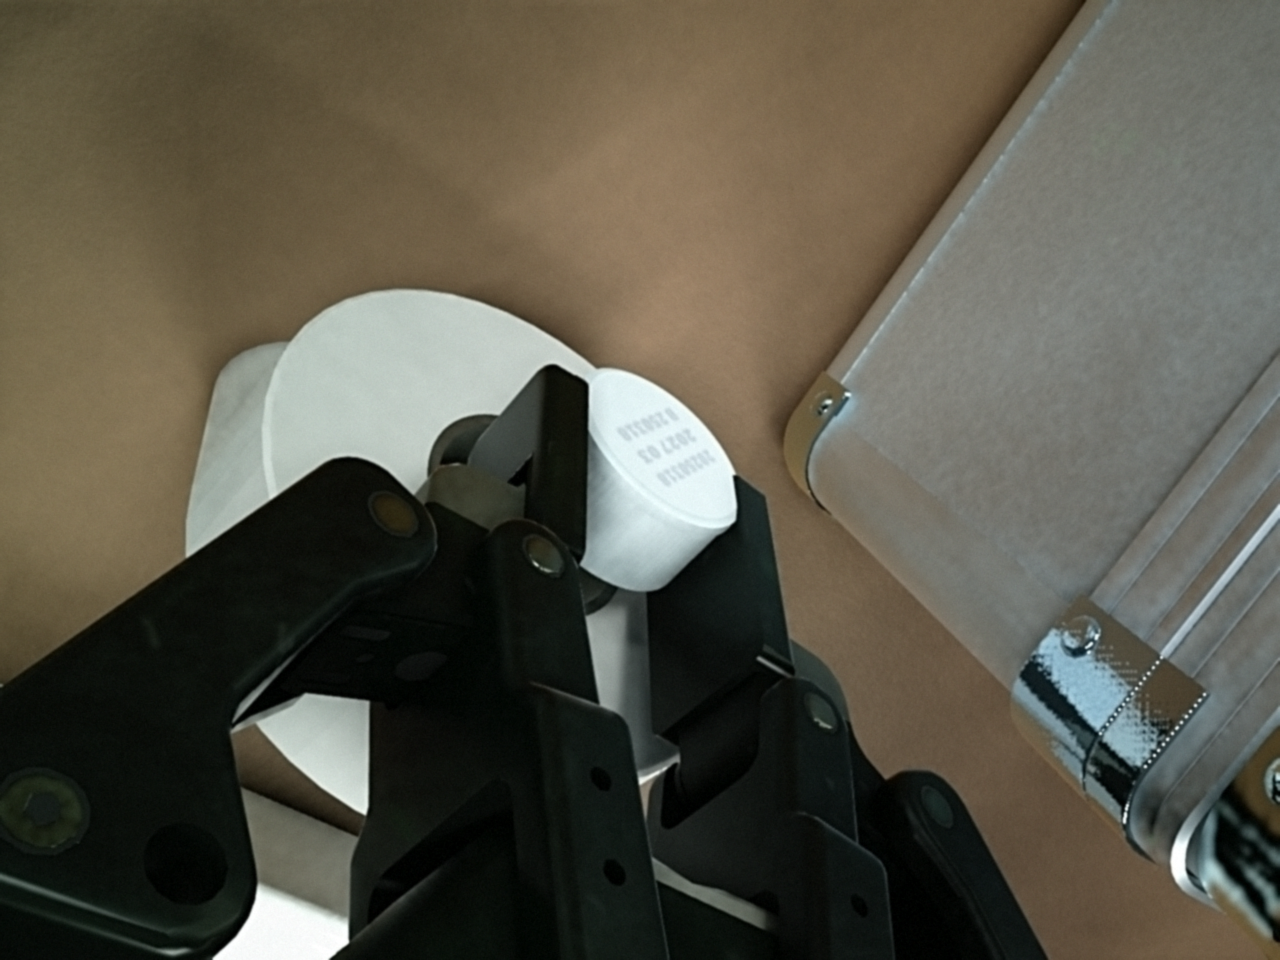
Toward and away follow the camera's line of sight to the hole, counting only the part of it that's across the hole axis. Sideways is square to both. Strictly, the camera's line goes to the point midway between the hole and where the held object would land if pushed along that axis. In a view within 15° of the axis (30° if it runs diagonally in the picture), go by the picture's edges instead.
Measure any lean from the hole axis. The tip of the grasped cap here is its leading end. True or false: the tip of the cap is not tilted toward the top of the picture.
True

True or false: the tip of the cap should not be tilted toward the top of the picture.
False

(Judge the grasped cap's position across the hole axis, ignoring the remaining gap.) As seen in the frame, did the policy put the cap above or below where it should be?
Below

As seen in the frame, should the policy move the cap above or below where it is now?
Above

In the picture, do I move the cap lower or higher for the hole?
Move it higher in the picture.

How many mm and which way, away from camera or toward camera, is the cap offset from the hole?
1.8 mm away from the camera.

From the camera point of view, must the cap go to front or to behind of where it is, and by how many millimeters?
To front, 1.8 mm

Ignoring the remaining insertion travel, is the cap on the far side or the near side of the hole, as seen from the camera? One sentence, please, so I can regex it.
It is on the far side.

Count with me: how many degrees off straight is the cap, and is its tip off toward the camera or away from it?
6 degrees, toward the camera.

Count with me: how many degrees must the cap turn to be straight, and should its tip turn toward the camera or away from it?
6 degrees, away from the camera.
